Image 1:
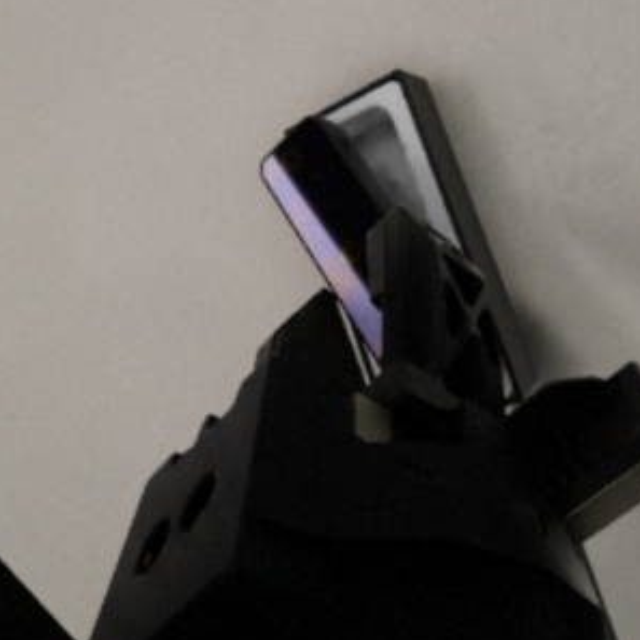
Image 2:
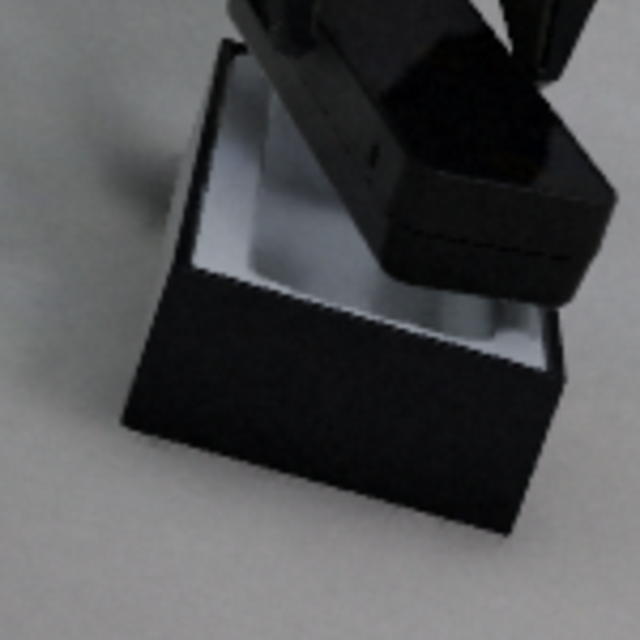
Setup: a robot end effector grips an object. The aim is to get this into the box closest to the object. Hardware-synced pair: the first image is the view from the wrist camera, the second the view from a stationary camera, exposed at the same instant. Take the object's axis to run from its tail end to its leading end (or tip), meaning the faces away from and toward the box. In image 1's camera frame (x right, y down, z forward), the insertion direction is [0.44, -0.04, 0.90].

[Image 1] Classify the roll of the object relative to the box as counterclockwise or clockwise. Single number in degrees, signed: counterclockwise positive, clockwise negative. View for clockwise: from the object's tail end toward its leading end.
18
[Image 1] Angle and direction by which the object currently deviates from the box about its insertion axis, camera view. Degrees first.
18° counterclockwise
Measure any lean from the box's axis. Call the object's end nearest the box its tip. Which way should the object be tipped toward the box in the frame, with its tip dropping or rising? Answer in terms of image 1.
rising
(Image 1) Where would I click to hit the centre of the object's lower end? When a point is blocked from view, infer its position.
[386, 254]
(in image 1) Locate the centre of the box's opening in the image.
[393, 254]
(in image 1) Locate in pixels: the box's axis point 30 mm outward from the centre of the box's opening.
[342, 267]
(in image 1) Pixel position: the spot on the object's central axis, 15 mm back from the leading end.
[361, 257]
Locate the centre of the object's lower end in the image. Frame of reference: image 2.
[386, 153]
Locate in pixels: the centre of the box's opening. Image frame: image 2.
[378, 191]
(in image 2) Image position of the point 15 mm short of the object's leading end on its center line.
[421, 47]
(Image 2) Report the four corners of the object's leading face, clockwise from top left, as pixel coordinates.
[217, 9], [389, 43], [579, 317], [383, 287]
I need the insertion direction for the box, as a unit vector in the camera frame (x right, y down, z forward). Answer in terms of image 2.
[-0.35, 0.91, 0.23]
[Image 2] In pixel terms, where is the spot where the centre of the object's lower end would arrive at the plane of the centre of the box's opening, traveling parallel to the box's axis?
[374, 191]
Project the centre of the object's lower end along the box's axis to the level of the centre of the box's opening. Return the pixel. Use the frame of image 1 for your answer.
[394, 252]
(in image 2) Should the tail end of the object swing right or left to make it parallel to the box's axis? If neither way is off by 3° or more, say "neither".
neither
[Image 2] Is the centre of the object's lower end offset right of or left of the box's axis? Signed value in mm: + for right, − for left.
-0.5
